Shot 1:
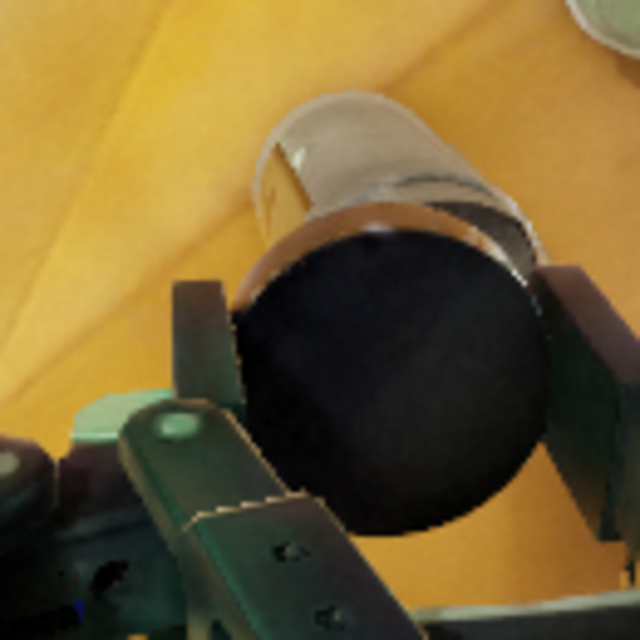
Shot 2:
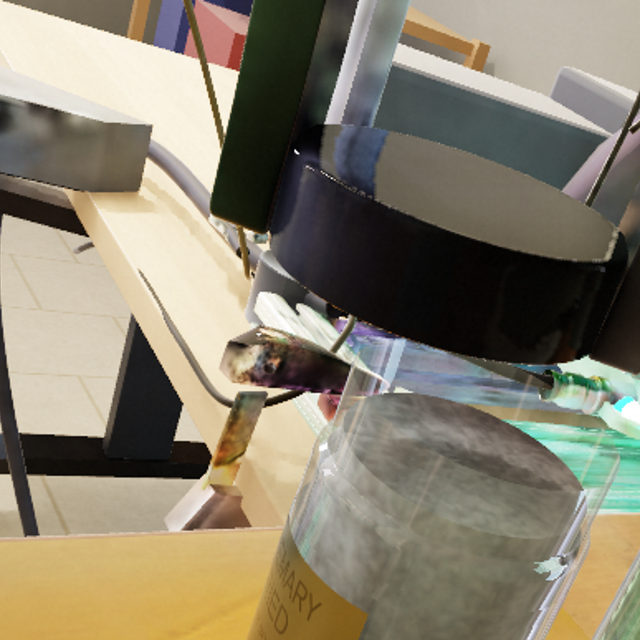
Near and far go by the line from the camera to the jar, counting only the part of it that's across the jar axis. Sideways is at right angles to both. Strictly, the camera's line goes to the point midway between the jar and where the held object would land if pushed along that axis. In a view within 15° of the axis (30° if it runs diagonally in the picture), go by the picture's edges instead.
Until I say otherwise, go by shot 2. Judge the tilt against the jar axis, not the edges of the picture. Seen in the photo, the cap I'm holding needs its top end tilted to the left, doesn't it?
No

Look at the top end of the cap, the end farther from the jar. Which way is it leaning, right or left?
Left

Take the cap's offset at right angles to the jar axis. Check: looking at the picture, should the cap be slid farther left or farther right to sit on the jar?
Farther right

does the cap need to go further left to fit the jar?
no

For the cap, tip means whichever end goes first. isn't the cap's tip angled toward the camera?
no
